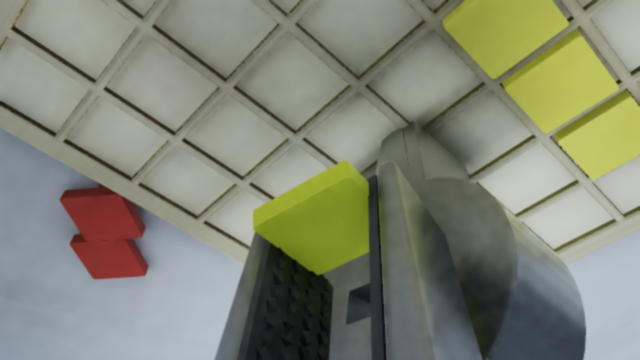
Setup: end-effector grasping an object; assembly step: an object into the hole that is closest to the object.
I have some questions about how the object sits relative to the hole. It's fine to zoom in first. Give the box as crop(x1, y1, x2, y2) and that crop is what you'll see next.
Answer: crop(220, 30, 550, 360)
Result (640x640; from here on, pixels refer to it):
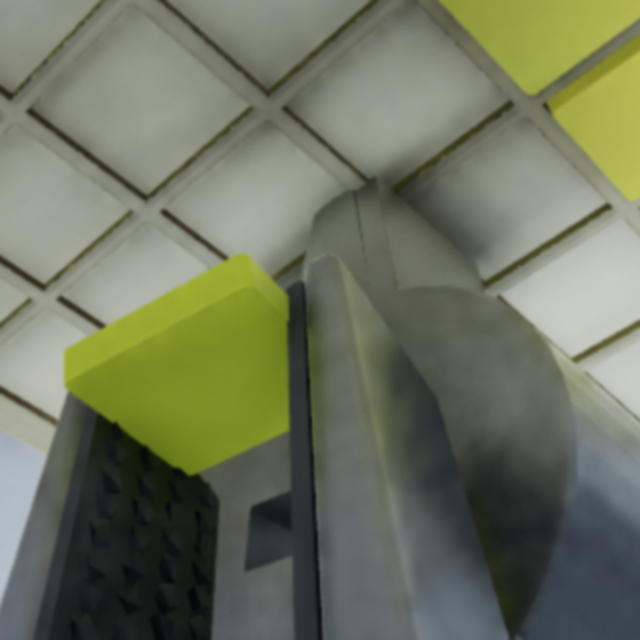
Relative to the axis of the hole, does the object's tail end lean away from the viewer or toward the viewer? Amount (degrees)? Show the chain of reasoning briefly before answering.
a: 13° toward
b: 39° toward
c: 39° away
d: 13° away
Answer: If it were straight, the object would be seen about 55° from end-on
It's seen about 42° from end-on
Its tail end leans 55 - 42 = 13° toward the viewer, so its leading end points away from the viewer
So: a
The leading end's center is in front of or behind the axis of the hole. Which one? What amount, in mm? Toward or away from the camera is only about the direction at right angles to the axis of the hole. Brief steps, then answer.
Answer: Leading end at (269, 422), hole at (328, 508)
Gap along the axis ≈ 17.2 mm
Pushed straight in, it lands at (359, 483)
Its miss has a component of 12.9 px toward the viewer
Scale that way ≈ 5.05 px/mm
Offset = 12.9 / 5.05 = 2.6 mm
So: In front, 2.6 mm
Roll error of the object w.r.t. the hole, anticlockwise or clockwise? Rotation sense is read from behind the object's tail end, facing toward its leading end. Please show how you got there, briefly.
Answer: Across its leading end, its midline runs from (186, 462) to (358, 380)
Matched to the hole, that would run from (185, 445) to (361, 397)
So it's rolled about 11° anticlockwise
So: Anticlockwise
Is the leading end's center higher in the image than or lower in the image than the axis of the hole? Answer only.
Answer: Higher
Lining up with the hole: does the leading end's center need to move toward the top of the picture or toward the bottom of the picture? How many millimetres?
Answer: Down, 4.9 mm
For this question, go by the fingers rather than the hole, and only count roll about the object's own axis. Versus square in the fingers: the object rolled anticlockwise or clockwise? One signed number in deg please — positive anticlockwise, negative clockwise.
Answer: 1
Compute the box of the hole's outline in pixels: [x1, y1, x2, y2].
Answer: [243, 437, 423, 572]
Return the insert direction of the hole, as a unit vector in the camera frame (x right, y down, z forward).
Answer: [0.72, 0.53, 0.45]
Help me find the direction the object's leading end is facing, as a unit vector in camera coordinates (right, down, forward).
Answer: [0.56, 0.53, 0.63]
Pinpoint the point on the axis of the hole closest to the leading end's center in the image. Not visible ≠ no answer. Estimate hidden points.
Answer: (238, 449)
